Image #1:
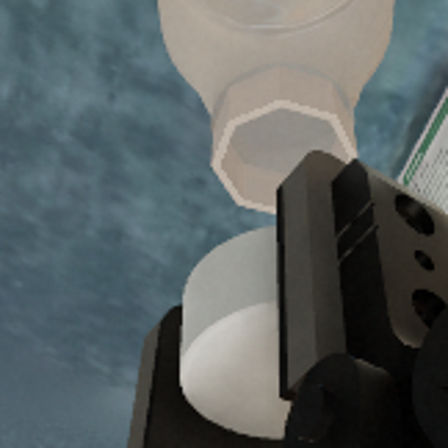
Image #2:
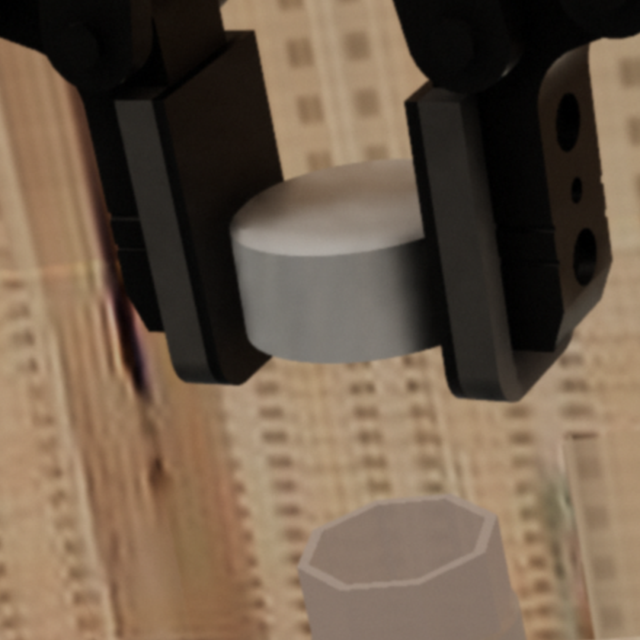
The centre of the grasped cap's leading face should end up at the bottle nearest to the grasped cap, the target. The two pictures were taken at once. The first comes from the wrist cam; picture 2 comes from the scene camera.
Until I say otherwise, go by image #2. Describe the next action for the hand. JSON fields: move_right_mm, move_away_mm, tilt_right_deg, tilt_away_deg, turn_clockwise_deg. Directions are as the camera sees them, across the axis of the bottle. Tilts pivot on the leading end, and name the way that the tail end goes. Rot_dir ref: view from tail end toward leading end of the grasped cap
{"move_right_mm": -2.9, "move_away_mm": 0.1, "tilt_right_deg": -3, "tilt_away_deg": -2, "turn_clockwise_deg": 0}
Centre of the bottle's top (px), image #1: (285, 161)
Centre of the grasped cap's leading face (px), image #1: (289, 299)
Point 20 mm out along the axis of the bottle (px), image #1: (289, 239)
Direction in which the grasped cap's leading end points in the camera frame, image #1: [-0.12, -0.65, 0.75]
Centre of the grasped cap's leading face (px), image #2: (374, 312)
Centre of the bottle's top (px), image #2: (397, 541)
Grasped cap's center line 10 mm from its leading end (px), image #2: (362, 232)
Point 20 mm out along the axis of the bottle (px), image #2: (366, 392)
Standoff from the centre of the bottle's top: 29.8 mm
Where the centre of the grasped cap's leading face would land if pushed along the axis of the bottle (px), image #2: (420, 536)
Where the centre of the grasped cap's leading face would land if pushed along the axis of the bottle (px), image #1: (283, 174)
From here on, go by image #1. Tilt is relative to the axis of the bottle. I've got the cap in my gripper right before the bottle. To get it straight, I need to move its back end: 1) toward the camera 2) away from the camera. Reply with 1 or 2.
1
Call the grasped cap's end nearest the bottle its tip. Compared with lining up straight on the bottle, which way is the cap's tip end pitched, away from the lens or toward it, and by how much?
Toward the lens, 3°
